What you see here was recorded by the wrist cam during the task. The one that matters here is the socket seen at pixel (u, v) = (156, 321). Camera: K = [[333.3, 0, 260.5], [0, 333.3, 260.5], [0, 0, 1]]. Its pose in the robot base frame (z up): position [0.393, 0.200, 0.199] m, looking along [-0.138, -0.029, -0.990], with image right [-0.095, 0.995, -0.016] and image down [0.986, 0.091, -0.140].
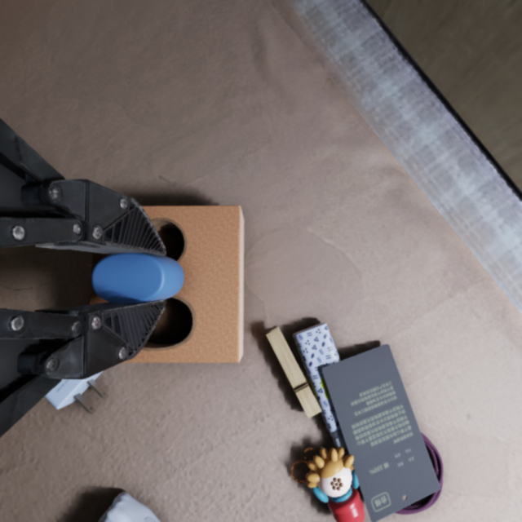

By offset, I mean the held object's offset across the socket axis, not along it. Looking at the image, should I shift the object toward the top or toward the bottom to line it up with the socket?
Shift it toward the bottom of the image.

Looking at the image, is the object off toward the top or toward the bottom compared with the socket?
It's off toward the top of the image.

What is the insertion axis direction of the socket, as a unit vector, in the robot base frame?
[0.00, 0.00, -1.00]

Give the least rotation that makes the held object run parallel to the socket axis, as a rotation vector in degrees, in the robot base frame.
[-1, -5, 0]

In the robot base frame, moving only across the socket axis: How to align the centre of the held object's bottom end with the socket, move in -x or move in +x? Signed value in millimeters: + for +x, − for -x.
+26.5

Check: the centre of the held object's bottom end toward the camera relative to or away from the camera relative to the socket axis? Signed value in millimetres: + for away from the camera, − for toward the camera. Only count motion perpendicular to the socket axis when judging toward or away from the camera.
+5.0

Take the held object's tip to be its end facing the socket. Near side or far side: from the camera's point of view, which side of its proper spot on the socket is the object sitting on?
Far side

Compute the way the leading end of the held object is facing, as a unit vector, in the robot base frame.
[-0.09, 0.01, -1.00]

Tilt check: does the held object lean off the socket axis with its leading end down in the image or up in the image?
Up
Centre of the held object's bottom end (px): (150, 277)
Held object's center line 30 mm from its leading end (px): (130, 278)
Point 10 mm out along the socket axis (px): (151, 322)
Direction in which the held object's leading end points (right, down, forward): [0.04, 0.05, 1.00]
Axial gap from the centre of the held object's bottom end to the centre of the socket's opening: 4.8 mm
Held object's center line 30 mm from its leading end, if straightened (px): (131, 272)
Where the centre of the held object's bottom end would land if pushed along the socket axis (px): (153, 278)
